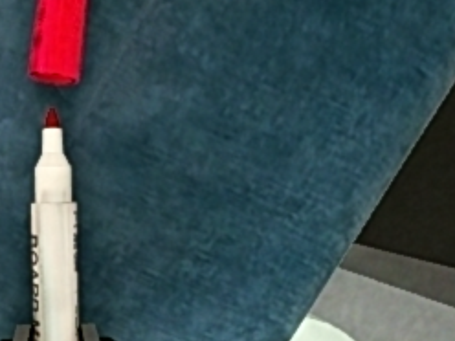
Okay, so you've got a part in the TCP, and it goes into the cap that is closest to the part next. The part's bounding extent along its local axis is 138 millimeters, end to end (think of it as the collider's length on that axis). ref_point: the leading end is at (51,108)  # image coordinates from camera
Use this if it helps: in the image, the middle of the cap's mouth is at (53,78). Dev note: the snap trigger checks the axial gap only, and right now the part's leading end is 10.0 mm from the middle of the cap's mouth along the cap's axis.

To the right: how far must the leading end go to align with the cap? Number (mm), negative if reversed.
-1

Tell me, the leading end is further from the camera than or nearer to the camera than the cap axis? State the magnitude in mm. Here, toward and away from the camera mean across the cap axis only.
Unclear from this view: probably between 10 mm nearer and 3 mm further. A closer look or another angle would help.

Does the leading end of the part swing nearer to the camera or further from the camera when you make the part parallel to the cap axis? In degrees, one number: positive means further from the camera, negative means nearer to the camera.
-4

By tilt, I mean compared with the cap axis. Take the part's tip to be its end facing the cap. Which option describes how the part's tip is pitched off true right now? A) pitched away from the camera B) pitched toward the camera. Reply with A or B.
A

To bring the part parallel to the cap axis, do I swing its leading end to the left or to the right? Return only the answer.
right

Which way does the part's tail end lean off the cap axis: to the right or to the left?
right
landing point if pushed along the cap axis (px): (55,77)
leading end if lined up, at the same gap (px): (50,108)
